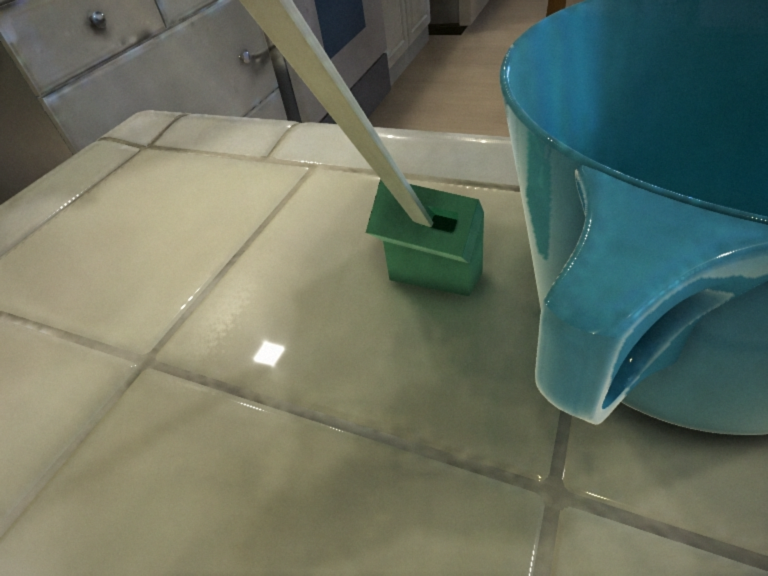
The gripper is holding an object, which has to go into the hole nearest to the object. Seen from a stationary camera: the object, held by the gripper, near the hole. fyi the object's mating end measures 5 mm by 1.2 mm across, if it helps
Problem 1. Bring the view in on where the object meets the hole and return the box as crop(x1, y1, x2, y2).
crop(360, 160, 460, 260)
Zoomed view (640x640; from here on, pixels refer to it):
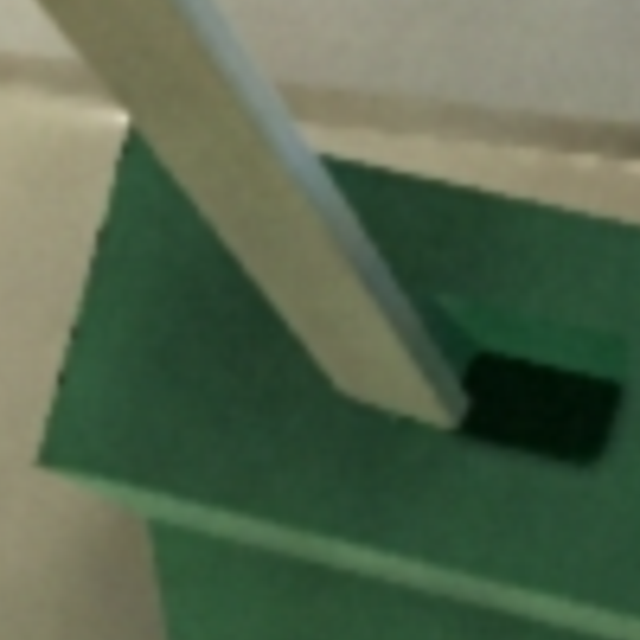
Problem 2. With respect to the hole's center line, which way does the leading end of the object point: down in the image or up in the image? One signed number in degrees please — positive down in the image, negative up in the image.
5
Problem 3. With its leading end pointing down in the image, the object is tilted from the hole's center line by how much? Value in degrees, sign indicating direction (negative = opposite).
5
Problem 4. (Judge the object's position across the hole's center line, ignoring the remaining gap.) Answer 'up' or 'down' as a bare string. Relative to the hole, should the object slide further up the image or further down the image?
up
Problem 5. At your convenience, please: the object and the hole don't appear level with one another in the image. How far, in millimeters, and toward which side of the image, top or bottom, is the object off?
Toward the bottom, 2 mm
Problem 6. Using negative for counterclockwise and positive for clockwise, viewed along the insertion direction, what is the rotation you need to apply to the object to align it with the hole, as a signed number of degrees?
-4°
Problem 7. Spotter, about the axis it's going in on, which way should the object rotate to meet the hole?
Counterclockwise
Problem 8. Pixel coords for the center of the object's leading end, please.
[406, 397]
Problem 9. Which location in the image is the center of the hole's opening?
[505, 377]
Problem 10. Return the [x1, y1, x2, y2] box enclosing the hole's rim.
[377, 286, 637, 470]
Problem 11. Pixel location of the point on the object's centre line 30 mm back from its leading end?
[196, 112]
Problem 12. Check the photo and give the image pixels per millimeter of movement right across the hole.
26.5
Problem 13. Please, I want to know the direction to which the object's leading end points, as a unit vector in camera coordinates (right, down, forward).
[0.26, 0.12, 0.96]
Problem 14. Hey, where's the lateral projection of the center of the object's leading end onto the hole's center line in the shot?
[476, 347]
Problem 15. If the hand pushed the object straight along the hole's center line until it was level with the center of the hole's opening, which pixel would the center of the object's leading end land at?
[438, 425]
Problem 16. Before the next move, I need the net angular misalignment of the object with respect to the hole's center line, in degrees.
5°
